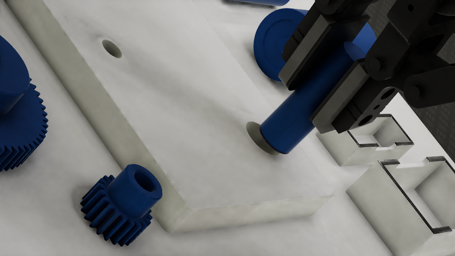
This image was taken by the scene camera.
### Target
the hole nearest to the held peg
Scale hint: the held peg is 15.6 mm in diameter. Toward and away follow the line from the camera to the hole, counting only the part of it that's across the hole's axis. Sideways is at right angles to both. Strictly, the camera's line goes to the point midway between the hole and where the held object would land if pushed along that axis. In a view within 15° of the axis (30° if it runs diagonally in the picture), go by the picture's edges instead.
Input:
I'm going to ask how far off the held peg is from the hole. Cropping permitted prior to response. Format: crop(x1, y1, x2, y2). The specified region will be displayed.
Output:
crop(230, 50, 390, 210)
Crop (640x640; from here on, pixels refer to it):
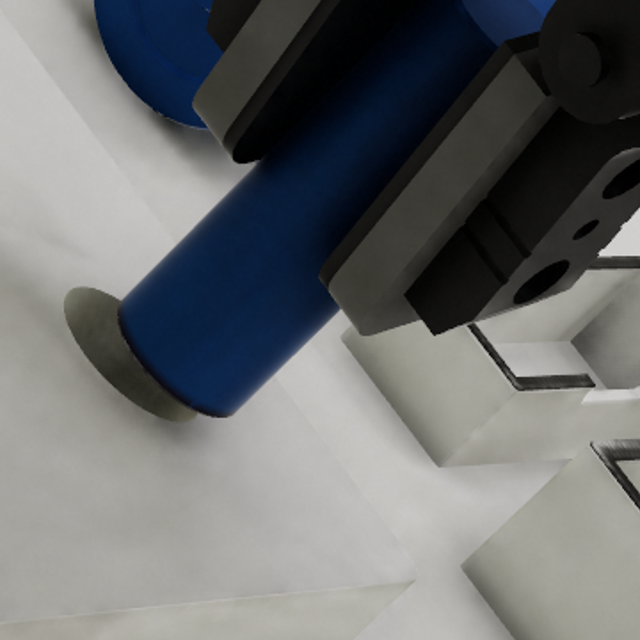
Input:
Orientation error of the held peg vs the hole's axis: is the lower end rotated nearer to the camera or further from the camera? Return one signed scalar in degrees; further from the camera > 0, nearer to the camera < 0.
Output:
1.2
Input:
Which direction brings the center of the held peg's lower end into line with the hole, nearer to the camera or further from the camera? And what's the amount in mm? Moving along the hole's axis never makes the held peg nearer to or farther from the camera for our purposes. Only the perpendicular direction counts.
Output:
3.0 mm further
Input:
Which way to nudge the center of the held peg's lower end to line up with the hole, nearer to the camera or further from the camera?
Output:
Further
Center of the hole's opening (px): (132, 353)
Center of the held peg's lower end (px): (175, 359)
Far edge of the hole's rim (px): (157, 328)
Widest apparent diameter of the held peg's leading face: 161 px
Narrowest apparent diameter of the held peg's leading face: 67 px
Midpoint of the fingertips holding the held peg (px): (375, 158)
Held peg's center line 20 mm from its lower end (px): (310, 225)
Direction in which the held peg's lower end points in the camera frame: [-0.63, 0.64, 0.43]
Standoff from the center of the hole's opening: 4.1 mm
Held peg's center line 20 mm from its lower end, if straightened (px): (311, 223)
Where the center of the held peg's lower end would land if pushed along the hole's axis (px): (148, 386)
